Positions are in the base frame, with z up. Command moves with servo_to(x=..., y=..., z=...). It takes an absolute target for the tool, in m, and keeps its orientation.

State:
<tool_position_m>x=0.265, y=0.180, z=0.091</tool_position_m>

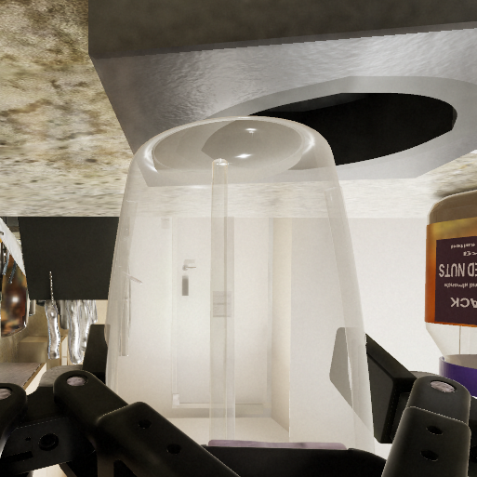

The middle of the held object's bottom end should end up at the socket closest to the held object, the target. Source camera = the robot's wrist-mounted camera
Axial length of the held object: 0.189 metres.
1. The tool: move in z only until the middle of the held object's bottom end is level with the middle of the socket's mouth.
servo_to(x=0.265, y=0.180, z=0.089)
